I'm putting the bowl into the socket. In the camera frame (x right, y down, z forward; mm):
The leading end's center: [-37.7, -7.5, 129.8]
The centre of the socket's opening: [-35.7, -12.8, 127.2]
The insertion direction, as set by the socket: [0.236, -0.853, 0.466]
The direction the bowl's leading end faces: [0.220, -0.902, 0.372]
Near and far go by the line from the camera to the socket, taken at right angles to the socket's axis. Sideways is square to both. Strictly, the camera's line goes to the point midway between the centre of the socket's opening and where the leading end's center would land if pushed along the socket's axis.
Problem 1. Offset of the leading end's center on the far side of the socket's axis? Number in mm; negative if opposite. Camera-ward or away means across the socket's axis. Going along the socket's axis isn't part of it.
4.8

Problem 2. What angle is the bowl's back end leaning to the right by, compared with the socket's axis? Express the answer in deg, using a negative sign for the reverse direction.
3

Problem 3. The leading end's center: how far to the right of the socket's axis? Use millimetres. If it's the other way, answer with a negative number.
1.1

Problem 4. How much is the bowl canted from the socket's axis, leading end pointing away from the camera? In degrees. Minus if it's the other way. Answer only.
-5
